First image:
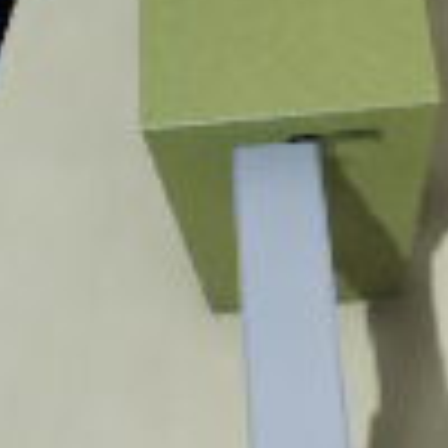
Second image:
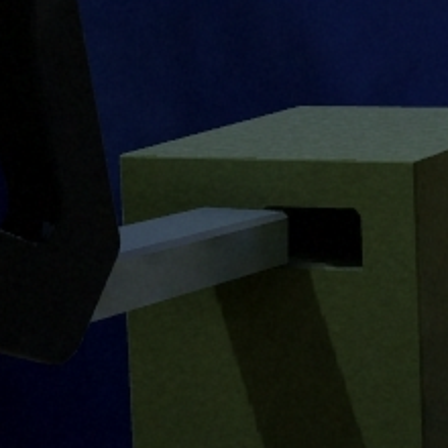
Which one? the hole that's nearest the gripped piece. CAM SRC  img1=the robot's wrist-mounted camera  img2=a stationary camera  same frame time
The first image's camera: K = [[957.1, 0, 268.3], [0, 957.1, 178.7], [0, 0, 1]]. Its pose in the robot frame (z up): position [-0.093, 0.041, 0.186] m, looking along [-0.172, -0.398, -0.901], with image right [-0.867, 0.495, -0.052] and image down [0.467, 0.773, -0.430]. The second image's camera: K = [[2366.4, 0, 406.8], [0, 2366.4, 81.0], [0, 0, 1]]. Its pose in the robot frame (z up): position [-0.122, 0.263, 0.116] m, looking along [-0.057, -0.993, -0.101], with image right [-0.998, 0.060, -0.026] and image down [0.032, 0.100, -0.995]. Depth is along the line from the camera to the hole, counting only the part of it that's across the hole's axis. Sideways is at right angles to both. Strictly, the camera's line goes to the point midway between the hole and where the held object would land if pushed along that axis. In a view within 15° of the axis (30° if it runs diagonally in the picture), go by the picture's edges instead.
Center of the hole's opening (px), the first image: [336, 145]
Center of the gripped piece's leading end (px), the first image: [275, 155]
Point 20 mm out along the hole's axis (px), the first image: [352, 284]
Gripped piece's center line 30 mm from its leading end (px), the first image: [293, 371]
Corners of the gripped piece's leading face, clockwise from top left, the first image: [231, 148], [318, 141], [318, 163], [234, 169]
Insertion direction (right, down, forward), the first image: [-0.07, -0.90, 0.43]
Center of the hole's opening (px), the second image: [310, 238]
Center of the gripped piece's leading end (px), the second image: [243, 234]
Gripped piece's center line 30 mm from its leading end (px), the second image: [117, 268]
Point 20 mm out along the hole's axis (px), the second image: [234, 268]
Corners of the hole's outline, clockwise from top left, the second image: [259, 205], [360, 208], [362, 271], [262, 267]
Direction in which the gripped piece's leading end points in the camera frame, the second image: [0.38, -0.06, 0.92]
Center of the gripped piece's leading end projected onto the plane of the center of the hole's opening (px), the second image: [246, 233]
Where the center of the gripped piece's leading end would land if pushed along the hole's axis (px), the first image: [275, 149]
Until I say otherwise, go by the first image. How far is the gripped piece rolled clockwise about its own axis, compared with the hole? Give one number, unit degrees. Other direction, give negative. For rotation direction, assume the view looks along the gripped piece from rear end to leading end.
1
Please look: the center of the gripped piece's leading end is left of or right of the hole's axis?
Left
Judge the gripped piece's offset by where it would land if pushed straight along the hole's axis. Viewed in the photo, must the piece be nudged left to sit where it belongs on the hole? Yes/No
No
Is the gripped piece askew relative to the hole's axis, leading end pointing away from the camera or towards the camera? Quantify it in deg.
Away, 3 deg
